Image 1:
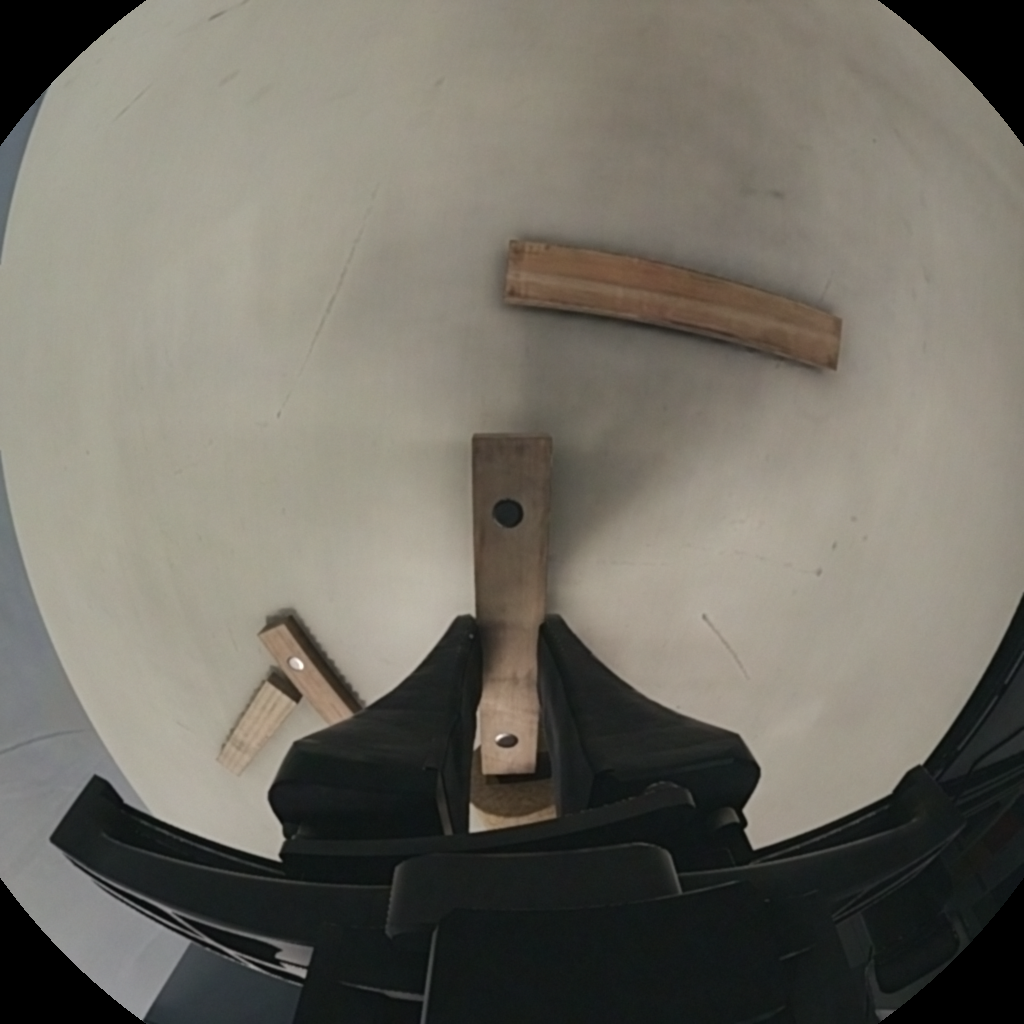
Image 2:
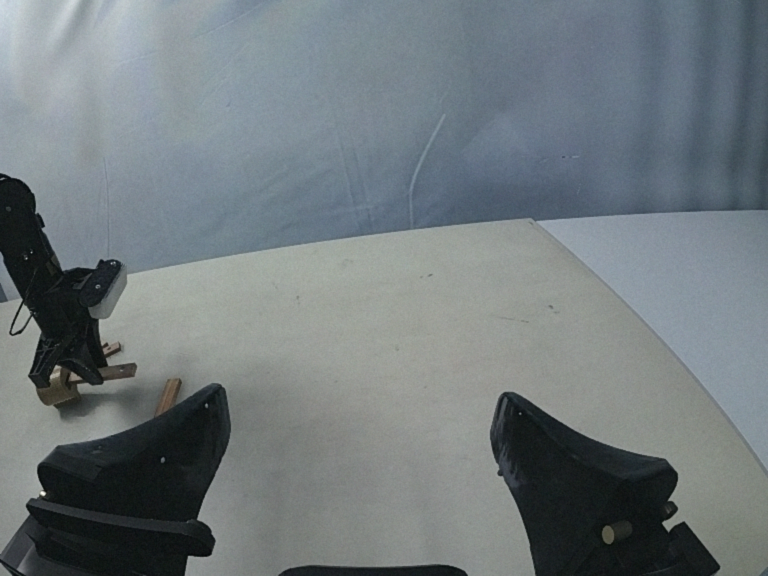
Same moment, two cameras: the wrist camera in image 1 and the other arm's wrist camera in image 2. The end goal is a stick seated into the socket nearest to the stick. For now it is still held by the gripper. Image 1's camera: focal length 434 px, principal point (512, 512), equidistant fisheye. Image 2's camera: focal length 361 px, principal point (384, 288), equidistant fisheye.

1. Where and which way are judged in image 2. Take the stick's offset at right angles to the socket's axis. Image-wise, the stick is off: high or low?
High

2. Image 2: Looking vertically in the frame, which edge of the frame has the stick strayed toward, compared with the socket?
The top edge

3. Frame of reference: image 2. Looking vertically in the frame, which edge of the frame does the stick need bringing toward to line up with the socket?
The bottom edge

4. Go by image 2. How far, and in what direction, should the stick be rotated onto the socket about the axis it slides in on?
4 degrees clockwise

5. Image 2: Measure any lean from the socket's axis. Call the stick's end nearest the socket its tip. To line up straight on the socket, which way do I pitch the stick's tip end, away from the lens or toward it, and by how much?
Toward the lens, 11°

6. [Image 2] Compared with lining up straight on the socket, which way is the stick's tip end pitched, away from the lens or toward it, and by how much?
Away from the lens, 11°

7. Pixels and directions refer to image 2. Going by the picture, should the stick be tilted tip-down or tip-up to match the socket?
tip-down

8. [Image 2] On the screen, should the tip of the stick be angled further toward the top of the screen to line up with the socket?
No

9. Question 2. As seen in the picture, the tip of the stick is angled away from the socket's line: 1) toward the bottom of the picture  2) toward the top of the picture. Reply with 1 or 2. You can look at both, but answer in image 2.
2
